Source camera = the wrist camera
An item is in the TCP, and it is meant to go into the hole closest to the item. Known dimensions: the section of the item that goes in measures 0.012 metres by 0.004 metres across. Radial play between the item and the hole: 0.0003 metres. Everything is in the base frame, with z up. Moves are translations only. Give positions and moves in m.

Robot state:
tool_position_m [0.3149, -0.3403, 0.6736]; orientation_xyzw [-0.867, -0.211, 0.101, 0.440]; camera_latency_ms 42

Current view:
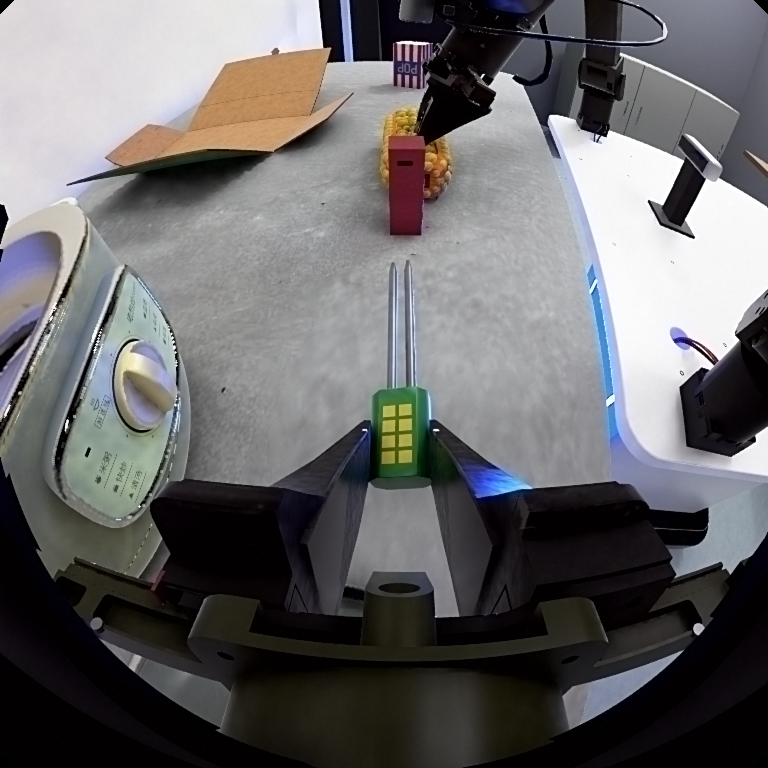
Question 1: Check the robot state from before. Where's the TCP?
[0.3149, -0.3403, 0.6736]
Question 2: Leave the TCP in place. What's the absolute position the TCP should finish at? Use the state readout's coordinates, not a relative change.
[0.3149, -0.3403, 0.6736]
